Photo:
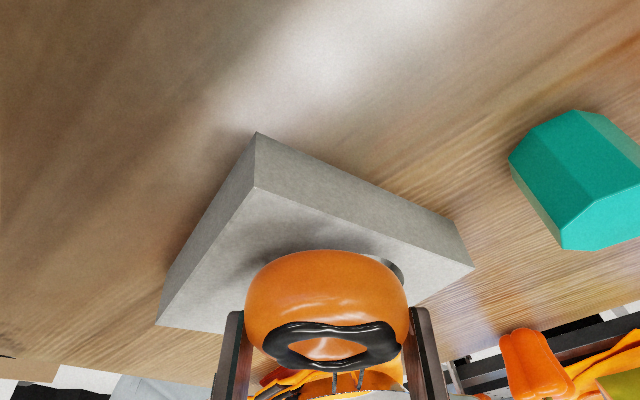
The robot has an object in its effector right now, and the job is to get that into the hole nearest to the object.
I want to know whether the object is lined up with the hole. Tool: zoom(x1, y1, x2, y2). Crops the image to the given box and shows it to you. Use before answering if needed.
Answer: zoom(160, 60, 490, 390)
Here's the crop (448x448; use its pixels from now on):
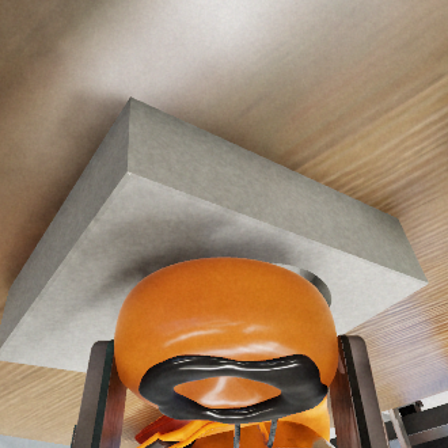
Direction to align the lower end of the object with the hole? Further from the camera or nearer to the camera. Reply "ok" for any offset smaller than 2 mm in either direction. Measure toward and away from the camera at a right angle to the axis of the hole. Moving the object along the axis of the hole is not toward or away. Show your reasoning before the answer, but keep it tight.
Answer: Leading end at (225, 304), hole at (243, 312)
Gap along the axis ≈ 9.4 mm
Pushed straight in, it lands at (222, 277)
Its miss has a component of 38.1 px nearer to the camera
Scale that way ≈ 1.54 px/mm
Offset = 38.1 / 1.54 = 24.7 mm
Answer: further
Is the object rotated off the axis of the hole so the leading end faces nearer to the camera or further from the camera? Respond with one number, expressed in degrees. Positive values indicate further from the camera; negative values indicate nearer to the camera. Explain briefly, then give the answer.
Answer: If it were straight, the object would be seen about 62° from end-on
It's seen about 63° from end-on
Its back end leans 63 - 62 = 1° further from the camera, so its leading end points nearer to the camera
Answer: -1
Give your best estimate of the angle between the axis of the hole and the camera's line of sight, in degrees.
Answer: 63
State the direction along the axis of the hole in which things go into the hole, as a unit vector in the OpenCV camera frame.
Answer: [-0.10, -0.73, 0.67]
